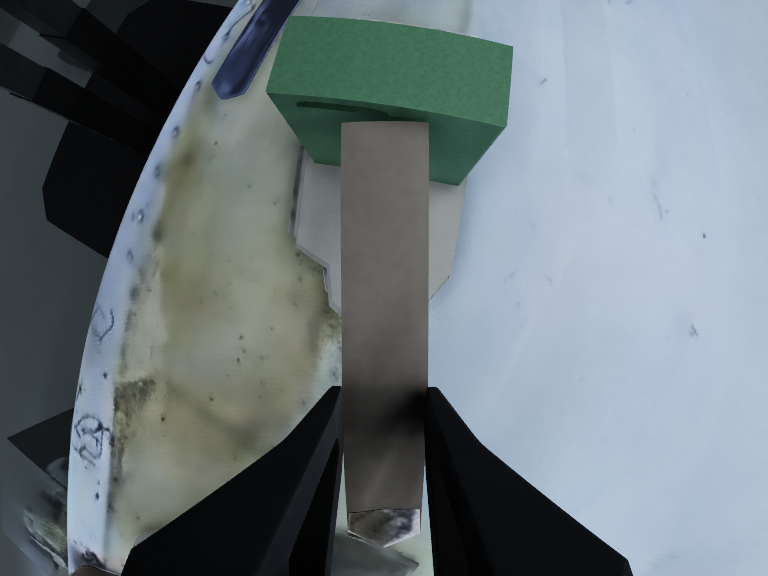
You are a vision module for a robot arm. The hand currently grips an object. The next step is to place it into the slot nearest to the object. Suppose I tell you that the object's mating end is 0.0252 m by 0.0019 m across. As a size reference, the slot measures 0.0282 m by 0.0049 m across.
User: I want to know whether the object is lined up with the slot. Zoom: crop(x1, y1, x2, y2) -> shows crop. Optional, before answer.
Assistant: crop(170, 90, 580, 500)
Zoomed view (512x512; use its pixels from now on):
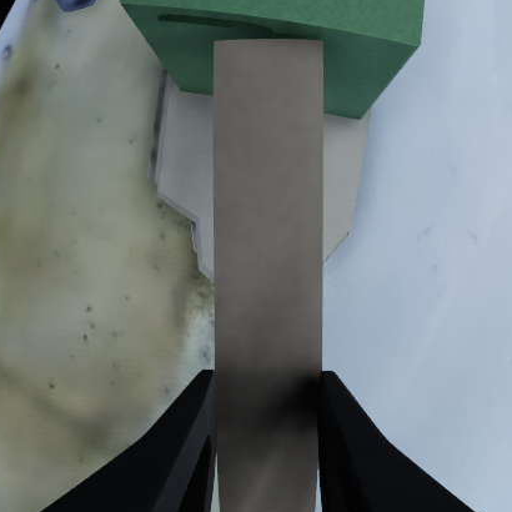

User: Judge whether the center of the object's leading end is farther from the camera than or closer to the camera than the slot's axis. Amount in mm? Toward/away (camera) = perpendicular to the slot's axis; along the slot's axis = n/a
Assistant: closer, 2 mm

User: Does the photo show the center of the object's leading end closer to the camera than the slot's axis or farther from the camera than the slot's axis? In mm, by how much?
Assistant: closer, 2 mm

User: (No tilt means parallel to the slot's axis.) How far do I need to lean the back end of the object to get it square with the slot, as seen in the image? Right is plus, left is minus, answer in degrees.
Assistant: -9.7°

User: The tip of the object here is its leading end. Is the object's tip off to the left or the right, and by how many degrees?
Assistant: The left, 9.7°

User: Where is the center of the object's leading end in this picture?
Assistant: [268, 40]

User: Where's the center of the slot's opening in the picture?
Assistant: [212, 22]

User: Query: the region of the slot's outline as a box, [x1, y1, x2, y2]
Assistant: [155, 14, 271, 32]

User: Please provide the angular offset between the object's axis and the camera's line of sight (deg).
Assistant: 69.2°

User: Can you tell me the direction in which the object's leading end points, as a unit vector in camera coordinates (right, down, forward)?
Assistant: [0.00, -1.00, -0.06]

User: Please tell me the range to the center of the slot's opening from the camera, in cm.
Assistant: 12.0 cm

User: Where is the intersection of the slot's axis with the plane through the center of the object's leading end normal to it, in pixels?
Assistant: [210, 33]

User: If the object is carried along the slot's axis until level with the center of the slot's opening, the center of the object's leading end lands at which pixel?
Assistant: [270, 29]

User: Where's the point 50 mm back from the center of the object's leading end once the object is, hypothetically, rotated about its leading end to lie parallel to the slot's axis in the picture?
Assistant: [230, 253]
